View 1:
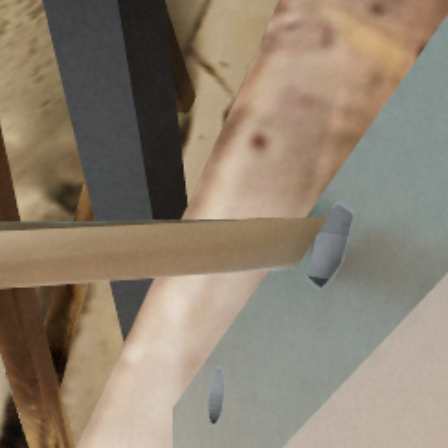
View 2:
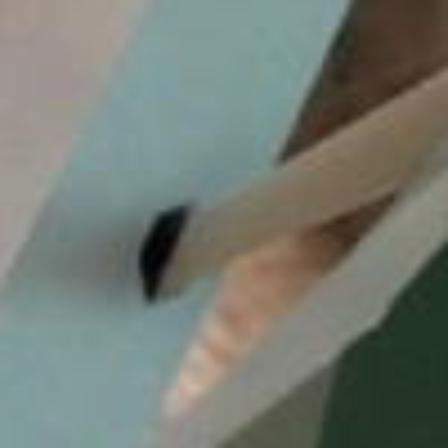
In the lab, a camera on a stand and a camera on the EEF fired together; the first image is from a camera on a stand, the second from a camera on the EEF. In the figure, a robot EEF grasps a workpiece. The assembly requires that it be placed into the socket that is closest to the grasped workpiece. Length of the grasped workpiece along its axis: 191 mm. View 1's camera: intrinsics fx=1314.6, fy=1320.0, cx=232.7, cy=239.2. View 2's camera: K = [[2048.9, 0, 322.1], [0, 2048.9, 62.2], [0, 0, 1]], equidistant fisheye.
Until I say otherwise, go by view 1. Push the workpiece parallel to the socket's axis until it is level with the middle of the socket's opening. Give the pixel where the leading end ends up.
[334, 247]
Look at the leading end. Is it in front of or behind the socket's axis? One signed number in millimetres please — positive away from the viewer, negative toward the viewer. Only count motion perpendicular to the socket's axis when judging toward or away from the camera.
-1.9
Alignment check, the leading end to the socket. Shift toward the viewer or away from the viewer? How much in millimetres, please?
1.9 mm away
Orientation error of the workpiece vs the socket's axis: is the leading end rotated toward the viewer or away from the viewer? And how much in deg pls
3° away
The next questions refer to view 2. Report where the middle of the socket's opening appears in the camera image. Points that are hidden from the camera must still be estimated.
[171, 253]
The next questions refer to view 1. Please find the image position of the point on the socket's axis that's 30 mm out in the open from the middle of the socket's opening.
[88, 212]
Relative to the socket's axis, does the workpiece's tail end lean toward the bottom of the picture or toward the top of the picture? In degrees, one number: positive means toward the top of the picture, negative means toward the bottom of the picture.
-9
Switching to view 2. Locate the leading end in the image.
[174, 257]
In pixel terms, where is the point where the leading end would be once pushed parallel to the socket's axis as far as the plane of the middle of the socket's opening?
[159, 259]
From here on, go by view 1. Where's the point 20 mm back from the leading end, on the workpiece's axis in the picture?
[148, 250]
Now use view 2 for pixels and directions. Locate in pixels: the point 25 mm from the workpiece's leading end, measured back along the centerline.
[269, 209]
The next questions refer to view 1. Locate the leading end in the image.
[309, 244]
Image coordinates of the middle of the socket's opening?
[329, 246]
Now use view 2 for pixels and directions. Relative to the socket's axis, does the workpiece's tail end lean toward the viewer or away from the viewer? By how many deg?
6° toward
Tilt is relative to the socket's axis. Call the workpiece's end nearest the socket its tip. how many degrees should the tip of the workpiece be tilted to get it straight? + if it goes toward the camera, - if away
+6°
